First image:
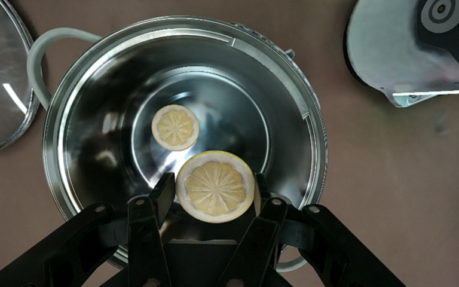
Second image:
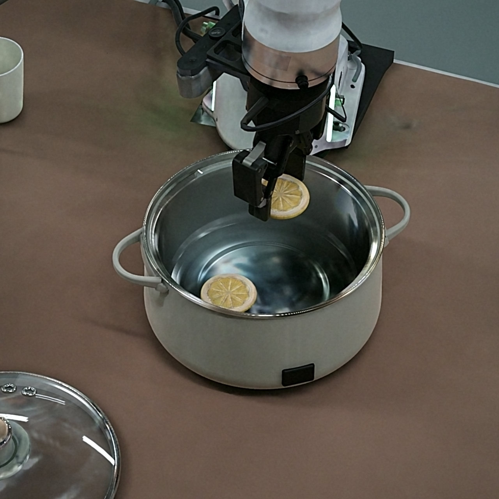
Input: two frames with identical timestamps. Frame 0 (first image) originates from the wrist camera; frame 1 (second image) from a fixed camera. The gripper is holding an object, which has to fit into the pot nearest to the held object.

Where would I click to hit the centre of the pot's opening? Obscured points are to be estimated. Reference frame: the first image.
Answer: [191, 167]
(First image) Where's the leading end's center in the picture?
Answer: [215, 186]
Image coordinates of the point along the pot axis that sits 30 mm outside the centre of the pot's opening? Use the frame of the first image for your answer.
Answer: [185, 180]
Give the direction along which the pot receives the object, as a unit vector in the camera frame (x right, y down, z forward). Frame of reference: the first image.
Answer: [-0.04, -0.23, 0.97]
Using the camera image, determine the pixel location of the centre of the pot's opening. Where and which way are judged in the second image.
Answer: [263, 235]
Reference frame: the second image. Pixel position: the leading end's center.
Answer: [279, 197]
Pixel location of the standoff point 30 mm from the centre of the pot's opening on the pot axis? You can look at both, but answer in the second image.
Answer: [263, 213]
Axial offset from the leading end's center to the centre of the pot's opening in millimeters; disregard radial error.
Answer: 35.6 mm
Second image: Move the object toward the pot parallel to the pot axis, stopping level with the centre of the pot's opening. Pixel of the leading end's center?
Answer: [278, 223]
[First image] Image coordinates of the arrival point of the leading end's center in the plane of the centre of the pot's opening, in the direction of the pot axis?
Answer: [216, 170]
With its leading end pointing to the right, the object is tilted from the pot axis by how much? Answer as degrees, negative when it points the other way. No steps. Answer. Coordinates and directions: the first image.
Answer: 0.5
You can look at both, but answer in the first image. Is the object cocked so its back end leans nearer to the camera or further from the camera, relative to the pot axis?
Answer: Further
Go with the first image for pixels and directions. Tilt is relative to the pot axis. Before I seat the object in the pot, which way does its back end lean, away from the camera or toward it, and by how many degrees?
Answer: Away from the camera, by 5.4 degrees.
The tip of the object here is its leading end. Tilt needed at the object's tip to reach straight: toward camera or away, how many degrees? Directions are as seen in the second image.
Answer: Toward, 4.2°
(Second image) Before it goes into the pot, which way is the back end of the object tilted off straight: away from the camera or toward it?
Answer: The back end is tilted 4.2° toward the camera.
